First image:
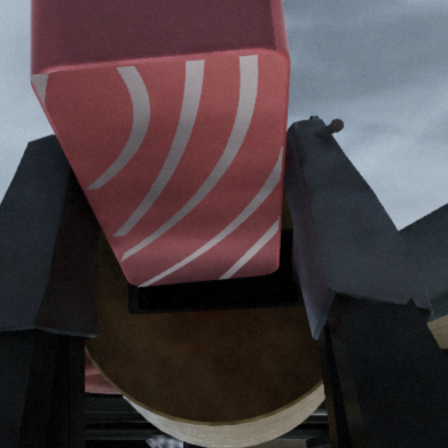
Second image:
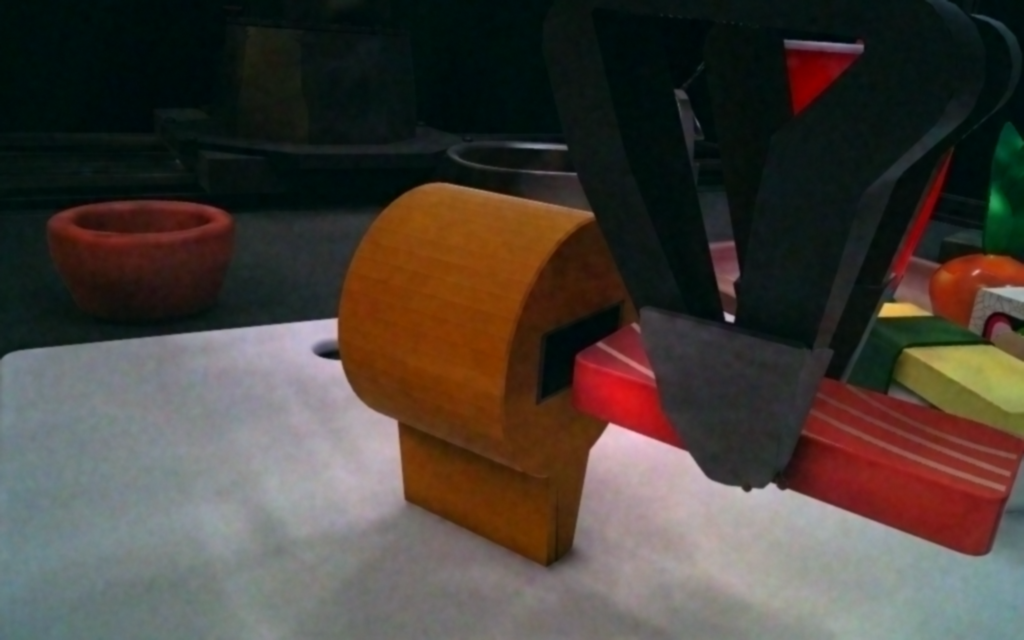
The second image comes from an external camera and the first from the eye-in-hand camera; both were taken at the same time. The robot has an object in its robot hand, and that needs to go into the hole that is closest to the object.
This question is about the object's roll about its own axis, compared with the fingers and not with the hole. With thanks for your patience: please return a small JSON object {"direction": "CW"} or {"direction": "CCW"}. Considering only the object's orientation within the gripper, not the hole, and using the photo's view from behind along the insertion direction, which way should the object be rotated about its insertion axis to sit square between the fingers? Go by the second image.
{"direction": "CW"}

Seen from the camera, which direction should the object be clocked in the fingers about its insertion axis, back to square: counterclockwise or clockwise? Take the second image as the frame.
clockwise

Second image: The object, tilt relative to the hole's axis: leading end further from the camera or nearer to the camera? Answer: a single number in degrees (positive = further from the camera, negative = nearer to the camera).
0

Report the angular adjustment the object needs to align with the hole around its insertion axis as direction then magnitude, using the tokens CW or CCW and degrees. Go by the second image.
CW 3

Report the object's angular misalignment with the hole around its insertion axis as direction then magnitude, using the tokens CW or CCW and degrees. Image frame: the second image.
CCW 3

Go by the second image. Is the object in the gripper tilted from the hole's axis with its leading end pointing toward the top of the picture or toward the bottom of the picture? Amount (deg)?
Up, 1 deg

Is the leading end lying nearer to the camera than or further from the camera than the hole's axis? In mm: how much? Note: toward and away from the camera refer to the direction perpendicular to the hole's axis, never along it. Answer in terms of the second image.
Further, 3 mm

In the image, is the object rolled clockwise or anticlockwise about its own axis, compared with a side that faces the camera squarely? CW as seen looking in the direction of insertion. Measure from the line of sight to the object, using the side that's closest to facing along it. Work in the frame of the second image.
Anticlockwise
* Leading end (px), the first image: (202, 253)
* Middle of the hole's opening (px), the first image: (217, 270)
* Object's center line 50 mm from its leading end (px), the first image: (177, 127)
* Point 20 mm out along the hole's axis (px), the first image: (211, 235)
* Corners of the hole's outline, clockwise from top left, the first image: (137, 240), (294, 232), (299, 301), (138, 310)
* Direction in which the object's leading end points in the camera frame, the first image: [0.02, 0.37, 0.93]
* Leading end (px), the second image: (600, 361)
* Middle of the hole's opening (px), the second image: (582, 349)
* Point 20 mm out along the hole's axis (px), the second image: (672, 376)
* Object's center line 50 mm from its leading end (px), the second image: (848, 443)
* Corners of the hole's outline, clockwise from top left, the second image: (546, 336), (620, 304), (614, 360), (540, 399)
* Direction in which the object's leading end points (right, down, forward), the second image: [-0.81, -0.26, 0.53]
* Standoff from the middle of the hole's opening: 3 mm
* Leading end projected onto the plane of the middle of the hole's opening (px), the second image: (587, 357)
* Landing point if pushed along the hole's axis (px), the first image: (203, 258)

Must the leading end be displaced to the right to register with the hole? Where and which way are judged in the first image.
Yes

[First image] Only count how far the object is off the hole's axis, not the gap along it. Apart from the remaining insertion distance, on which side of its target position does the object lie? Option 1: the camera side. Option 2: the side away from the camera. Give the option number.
2

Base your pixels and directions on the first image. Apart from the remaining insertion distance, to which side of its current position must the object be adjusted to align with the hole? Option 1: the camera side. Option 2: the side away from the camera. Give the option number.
1
